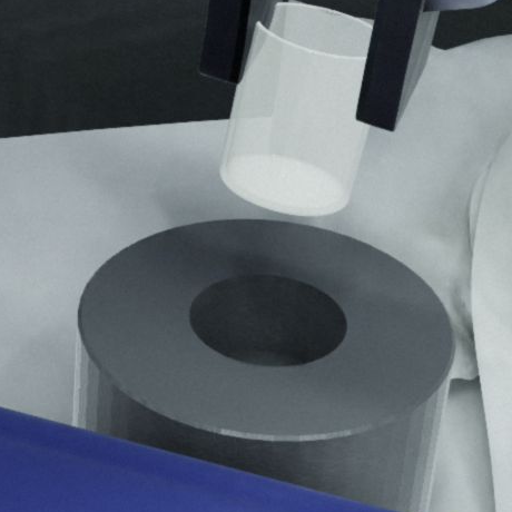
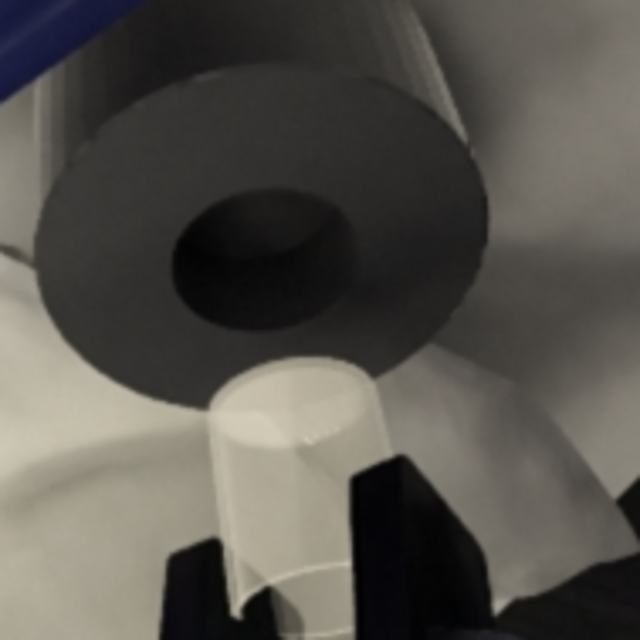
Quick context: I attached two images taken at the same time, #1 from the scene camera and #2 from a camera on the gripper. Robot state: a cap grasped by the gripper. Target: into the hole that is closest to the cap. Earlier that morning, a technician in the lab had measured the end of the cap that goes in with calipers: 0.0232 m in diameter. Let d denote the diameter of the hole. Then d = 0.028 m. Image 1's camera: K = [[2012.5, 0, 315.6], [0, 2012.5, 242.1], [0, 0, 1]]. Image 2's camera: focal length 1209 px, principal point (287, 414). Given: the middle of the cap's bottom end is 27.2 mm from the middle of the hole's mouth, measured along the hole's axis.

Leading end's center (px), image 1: (283, 187)
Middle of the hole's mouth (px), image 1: (268, 319)
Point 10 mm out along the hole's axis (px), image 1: (273, 272)
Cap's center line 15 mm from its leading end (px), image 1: (303, 107)
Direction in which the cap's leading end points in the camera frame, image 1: [-0.23, 0.88, 0.41]
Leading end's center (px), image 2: (291, 401)
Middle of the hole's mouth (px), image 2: (266, 264)
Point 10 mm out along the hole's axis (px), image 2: (275, 310)
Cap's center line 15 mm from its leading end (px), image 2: (309, 501)
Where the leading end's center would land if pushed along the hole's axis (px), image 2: (265, 265)
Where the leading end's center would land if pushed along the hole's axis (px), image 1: (269, 318)
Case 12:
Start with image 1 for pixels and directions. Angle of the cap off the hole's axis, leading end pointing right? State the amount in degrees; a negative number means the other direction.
-7
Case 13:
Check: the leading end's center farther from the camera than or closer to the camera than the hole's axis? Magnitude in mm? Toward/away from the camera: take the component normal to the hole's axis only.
0.1 mm farther
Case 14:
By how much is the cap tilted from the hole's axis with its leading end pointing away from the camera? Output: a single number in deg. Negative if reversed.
-8
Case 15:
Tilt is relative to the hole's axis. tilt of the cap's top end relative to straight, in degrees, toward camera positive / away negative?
-8°
